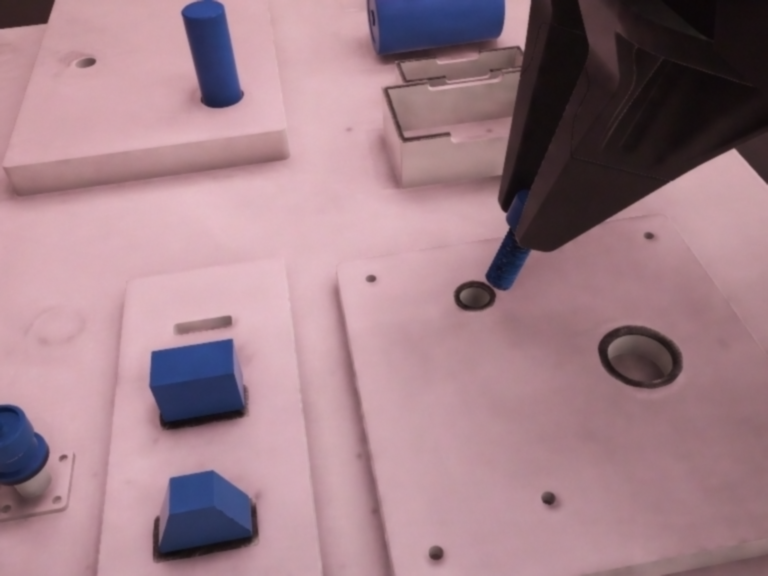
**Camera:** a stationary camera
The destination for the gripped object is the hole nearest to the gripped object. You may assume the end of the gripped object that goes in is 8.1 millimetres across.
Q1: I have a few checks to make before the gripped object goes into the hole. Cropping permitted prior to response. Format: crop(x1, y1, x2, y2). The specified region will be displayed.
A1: crop(450, 240, 570, 360)
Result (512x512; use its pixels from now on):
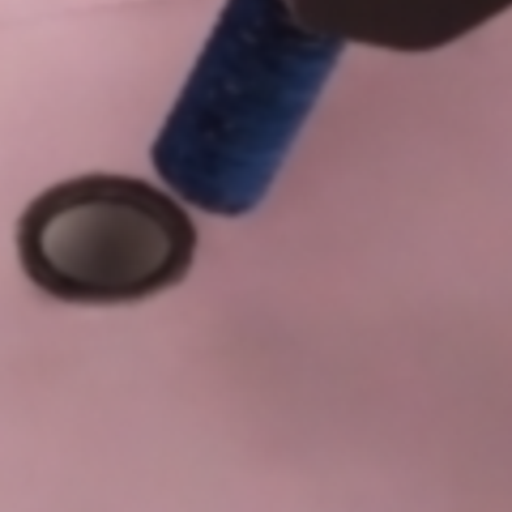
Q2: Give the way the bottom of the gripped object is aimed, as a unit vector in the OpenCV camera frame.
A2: [-0.30, 0.74, 0.60]
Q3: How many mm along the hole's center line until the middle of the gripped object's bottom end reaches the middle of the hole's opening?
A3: 8.6 mm
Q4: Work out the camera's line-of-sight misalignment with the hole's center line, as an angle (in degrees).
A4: 44.5 degrees
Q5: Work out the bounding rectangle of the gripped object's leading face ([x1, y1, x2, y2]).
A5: [148, 137, 260, 219]
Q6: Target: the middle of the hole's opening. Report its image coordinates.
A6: (105, 239)
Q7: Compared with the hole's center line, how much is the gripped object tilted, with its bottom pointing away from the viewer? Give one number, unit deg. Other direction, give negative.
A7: -9.0
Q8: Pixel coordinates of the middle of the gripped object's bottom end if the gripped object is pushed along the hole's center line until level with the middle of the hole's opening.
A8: (196, 267)
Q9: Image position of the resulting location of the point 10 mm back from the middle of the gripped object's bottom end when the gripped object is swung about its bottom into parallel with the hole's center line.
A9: (213, 68)
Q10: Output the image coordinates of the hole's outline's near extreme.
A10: (101, 286)
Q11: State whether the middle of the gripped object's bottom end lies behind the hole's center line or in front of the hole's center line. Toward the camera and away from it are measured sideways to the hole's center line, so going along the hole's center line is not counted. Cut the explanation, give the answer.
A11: In front
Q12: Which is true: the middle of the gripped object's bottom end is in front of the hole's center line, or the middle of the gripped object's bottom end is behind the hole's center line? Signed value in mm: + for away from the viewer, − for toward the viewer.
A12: -2.0
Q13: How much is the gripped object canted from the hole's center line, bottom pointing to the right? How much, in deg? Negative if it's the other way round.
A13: -19.0
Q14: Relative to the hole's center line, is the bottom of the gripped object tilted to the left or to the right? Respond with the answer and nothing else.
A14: Left
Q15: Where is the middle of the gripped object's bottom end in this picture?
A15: (204, 178)
